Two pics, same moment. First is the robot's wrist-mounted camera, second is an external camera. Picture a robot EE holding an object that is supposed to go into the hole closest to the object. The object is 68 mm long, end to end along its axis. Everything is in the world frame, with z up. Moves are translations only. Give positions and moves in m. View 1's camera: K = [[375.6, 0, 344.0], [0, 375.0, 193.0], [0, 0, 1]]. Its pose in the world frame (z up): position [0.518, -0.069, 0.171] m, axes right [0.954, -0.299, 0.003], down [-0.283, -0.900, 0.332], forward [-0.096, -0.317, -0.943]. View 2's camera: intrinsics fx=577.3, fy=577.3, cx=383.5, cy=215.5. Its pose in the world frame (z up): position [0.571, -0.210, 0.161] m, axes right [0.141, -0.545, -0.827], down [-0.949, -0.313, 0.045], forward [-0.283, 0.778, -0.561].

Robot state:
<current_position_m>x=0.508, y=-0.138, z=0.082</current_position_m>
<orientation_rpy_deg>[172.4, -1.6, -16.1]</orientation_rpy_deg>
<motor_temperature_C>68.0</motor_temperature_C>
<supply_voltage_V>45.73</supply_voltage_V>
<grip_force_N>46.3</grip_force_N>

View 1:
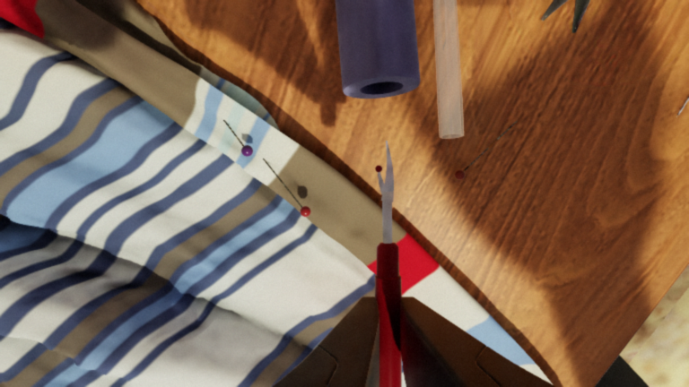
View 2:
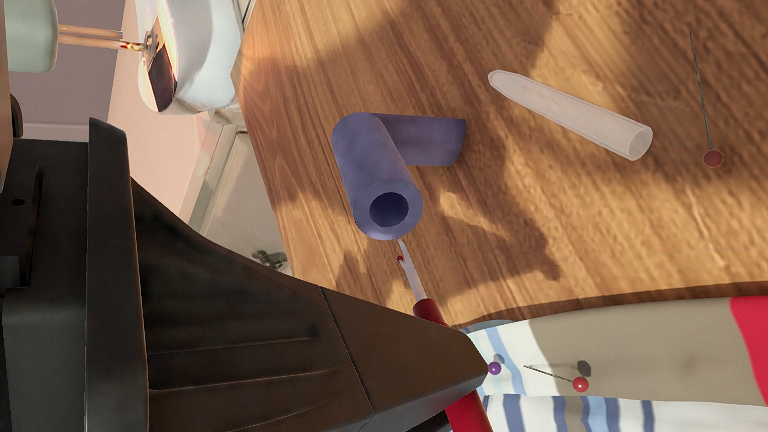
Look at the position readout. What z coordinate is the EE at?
0.082
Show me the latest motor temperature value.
68.0 C
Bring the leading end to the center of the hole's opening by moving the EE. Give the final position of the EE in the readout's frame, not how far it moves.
x=0.511, y=-0.125, z=0.076
